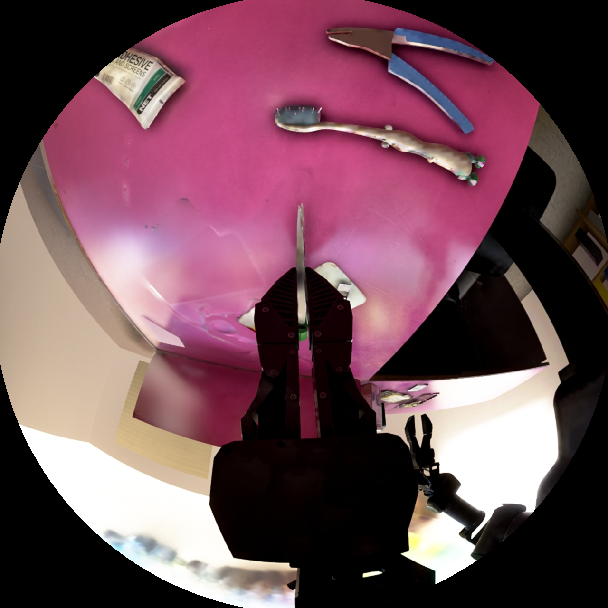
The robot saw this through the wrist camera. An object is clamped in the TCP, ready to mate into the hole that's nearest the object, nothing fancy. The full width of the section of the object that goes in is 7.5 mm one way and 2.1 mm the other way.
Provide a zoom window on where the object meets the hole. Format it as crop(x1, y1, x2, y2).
crop(250, 260, 350, 360)
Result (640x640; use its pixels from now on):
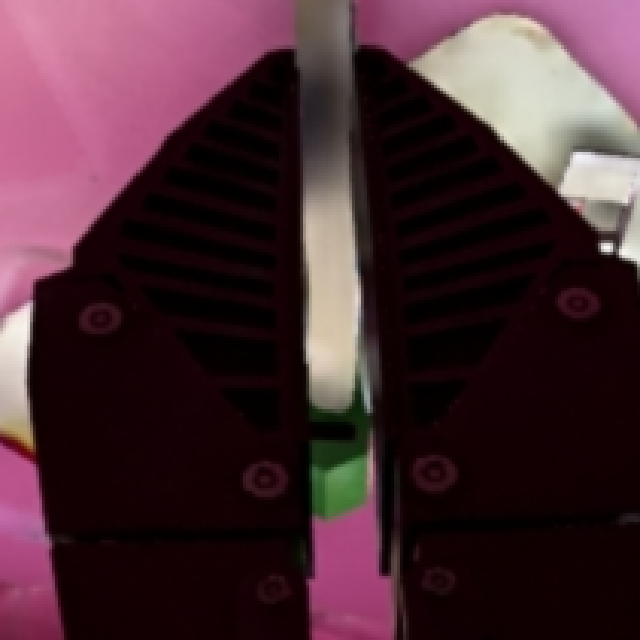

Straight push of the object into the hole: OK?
No. Roll the object 4 deg counterclockwise, as seen from its back end. Shift the object 1 mm left and 4 mm to the near side. Then guide it straight in.

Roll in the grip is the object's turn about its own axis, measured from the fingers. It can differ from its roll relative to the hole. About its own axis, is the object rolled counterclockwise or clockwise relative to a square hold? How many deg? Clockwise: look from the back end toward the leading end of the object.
clockwise, 10 deg
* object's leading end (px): (331, 406)
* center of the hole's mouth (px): (328, 430)
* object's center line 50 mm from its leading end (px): (330, 209)
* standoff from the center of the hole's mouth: 1 mm
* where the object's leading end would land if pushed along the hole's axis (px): (331, 411)
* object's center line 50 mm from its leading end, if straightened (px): (330, 210)
